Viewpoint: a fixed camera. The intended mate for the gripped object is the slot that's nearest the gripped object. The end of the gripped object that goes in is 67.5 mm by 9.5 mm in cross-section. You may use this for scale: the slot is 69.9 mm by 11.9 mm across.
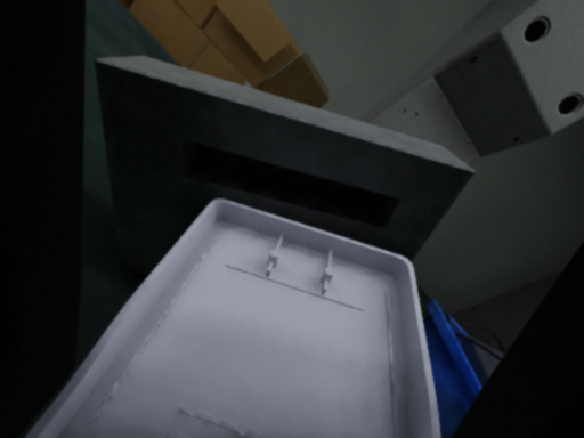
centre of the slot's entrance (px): [291, 187]
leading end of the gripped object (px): [308, 236]
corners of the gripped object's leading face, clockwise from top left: [217, 195], [410, 257], [396, 274], [216, 217]
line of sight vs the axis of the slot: 27°
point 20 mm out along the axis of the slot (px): [287, 221]
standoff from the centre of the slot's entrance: 5 mm
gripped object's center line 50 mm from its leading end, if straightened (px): [308, 403]
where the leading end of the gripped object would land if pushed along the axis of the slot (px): [308, 227]
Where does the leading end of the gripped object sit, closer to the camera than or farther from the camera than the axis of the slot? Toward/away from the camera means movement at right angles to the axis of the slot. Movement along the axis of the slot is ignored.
farther
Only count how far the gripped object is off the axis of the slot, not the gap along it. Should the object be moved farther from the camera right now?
No
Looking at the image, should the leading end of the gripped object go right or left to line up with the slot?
left
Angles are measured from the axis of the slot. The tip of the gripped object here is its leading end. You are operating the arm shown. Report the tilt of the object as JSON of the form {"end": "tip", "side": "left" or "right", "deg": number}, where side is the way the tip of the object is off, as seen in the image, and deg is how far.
{"end": "tip", "side": "right", "deg": 10}
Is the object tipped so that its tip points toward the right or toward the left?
Its tip points toward the right.
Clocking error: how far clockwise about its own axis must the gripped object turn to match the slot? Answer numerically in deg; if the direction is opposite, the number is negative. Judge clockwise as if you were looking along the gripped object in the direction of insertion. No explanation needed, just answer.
2
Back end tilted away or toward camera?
away
